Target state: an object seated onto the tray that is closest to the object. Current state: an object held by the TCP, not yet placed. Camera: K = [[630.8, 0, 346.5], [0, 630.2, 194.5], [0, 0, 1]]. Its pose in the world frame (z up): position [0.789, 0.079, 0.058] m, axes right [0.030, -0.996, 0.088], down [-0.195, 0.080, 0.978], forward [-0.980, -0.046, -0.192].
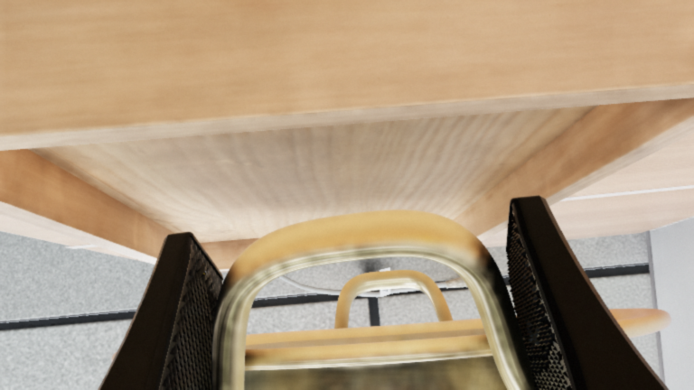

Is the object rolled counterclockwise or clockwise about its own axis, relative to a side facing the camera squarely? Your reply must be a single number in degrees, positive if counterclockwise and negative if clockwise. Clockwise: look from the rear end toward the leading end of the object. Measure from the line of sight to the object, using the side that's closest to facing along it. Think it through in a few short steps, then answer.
Across its leading end, its midline runs from (333, 258) to (422, 250)
Square to the camera, that would run from (333, 258) to (422, 251)
So it's rolled about 2° counterclockwise
So: 2
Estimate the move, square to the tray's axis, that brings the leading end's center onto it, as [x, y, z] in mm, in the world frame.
[-12.5, 16.7, 0.0]
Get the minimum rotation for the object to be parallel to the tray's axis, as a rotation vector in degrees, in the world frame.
[1, 1, 0]
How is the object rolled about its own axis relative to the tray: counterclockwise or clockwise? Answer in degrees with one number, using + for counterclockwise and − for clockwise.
7
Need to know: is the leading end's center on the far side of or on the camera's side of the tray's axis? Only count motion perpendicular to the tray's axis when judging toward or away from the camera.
Camera's side
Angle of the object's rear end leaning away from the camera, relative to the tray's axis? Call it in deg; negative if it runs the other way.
1
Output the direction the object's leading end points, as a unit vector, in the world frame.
[0.01, -0.01, -1.00]
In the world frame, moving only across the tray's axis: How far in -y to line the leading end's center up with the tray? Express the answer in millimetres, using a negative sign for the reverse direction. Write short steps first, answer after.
Move right ≈ -17.3 mm, along [0.05, -1.00, 0.00]
Move away from the camera ≈ 11.7 mm, along [-1.00, -0.05, 0.00]
y: -17.3 × -1.0 + 11.7 × -0.05 = 16.7 mm
So: -16.7
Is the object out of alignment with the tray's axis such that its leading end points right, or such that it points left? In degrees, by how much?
1° right
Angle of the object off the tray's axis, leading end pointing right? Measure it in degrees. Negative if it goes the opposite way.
1
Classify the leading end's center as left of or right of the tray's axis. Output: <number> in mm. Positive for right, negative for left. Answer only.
17.3
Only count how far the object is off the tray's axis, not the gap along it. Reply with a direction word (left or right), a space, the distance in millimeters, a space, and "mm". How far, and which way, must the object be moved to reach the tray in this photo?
left 17.3 mm
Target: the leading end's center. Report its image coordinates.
(377, 254)
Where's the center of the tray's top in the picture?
(325, 229)
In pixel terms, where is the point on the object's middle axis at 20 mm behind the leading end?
(382, 315)
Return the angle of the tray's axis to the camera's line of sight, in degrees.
82
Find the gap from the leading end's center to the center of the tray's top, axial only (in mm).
11.9
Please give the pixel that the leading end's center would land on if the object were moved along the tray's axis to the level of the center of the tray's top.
(374, 219)
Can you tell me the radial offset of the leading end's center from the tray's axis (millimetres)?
20.8
